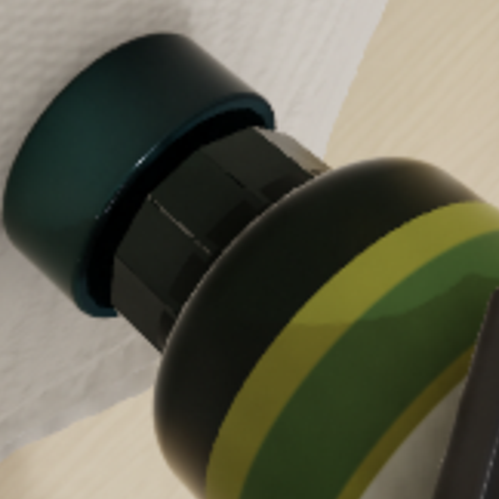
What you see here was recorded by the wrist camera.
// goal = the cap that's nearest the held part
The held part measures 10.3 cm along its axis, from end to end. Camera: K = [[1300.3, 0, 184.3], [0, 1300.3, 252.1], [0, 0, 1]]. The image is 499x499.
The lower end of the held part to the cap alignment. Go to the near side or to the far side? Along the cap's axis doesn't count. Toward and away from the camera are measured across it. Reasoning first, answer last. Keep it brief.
Leading end at (210, 233), cap at (179, 211)
Gap along the axis ≈ 7.6 mm
Pushed straight in, it lands at (171, 199)
Its miss has a component of 14.0 px to the near side
Scale that way ≈ 2.98 px/mm
Offset = 14.0 / 2.98 = 4.7 mm
=> far side
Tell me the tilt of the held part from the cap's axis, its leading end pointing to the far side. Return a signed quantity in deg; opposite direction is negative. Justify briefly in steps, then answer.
If it were straight, the held part would be seen about 68° from end-on
It's seen about 58° from end-on
Its rear end leans 68 - 58 = 10° to the near side, so its leading end points to the far side
=> 10
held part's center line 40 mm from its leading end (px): (427, 428)
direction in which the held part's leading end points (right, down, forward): [-0.62, -0.57, 0.54]
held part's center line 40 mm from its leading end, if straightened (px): (440, 436)
